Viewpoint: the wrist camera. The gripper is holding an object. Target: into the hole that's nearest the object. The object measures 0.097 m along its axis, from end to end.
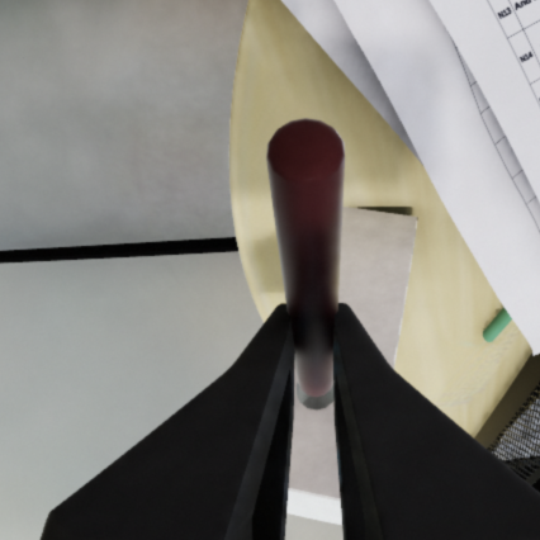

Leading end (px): (316, 379)
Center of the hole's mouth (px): (316, 389)
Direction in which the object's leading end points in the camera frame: [0.01, 0.57, 0.82]
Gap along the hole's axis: 15.5 mm
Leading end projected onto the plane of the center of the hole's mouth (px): (318, 401)
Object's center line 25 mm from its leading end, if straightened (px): (312, 333)
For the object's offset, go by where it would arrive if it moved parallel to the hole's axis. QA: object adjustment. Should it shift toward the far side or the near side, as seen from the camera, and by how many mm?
Far side, 4.3 mm
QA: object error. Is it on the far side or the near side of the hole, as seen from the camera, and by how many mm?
Near side, 4.3 mm
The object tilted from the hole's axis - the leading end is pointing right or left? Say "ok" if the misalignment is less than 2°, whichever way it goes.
ok
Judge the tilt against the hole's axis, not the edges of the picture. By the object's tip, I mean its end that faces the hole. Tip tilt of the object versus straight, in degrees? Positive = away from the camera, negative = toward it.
+9°
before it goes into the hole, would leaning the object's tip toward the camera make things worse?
no
